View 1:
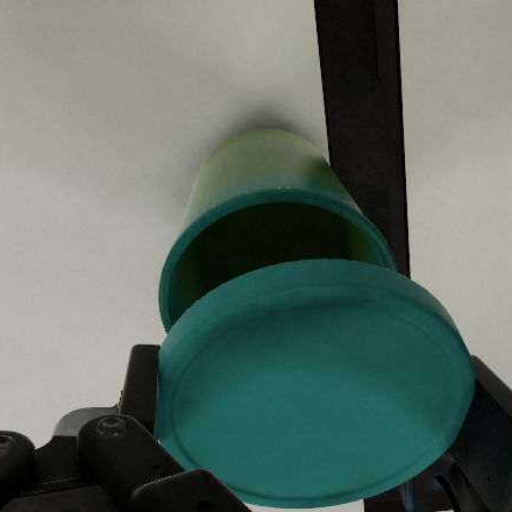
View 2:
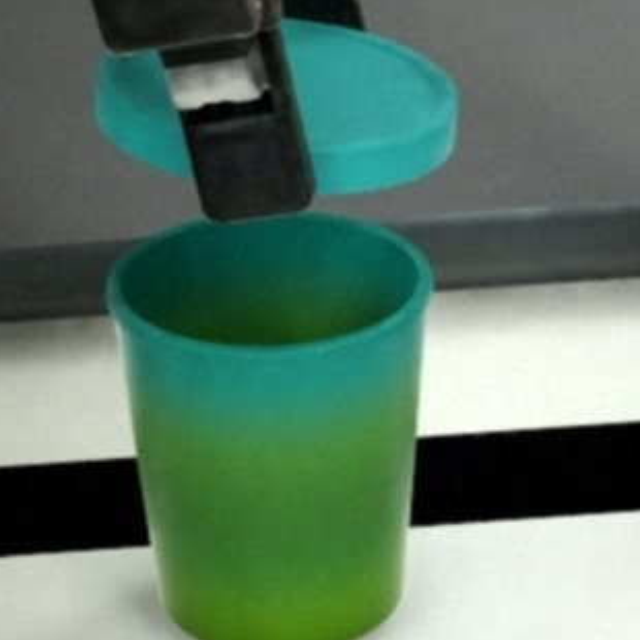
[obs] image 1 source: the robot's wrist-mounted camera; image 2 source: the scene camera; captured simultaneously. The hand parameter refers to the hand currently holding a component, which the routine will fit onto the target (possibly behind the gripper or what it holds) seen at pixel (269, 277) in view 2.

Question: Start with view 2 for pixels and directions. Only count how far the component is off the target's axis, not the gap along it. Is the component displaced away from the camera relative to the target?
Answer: Yes
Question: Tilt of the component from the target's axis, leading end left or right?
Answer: Left
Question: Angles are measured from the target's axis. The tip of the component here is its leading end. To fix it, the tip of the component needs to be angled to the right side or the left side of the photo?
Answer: It needs to be angled to the right side.
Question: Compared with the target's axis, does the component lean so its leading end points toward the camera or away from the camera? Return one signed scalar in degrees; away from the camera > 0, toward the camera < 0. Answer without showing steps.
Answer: -1.5
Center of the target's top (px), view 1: (277, 303)
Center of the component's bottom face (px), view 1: (305, 383)
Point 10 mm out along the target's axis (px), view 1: (280, 324)
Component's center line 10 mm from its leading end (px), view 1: (311, 415)
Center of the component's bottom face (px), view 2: (275, 124)
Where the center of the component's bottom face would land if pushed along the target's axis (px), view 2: (280, 267)
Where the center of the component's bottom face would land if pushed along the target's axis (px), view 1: (293, 309)
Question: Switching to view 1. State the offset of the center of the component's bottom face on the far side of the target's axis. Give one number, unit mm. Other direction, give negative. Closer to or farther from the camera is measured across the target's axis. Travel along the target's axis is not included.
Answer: 3
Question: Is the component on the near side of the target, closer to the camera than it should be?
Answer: No
